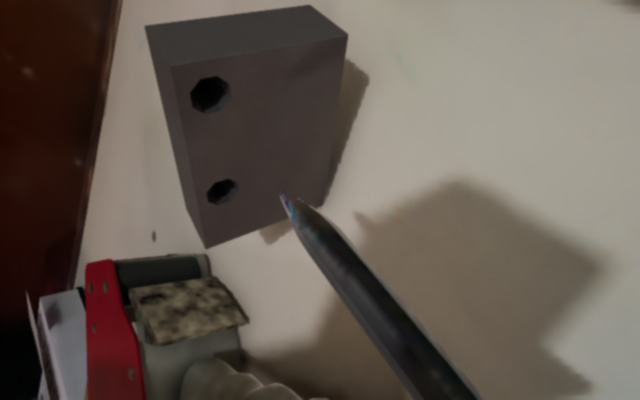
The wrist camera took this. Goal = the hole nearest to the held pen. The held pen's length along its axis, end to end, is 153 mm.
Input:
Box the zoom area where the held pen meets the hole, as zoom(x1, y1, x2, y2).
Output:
zoom(150, 20, 430, 300)
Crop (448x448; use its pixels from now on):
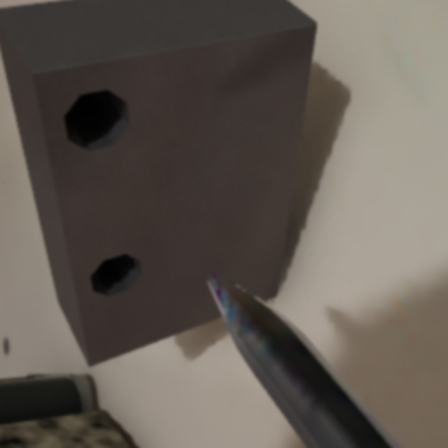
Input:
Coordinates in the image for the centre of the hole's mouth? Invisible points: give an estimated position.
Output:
[98, 121]
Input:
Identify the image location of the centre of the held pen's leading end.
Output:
[211, 276]
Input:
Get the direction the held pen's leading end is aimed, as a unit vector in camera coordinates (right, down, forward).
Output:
[-0.53, -0.55, 0.65]
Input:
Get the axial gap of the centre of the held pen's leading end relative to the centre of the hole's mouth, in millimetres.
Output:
38.3 mm
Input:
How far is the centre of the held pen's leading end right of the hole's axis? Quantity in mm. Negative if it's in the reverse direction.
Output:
0.6
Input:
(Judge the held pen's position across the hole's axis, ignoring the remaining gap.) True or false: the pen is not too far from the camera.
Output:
False
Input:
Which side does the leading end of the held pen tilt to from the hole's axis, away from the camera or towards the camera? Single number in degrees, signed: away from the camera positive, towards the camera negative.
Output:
7
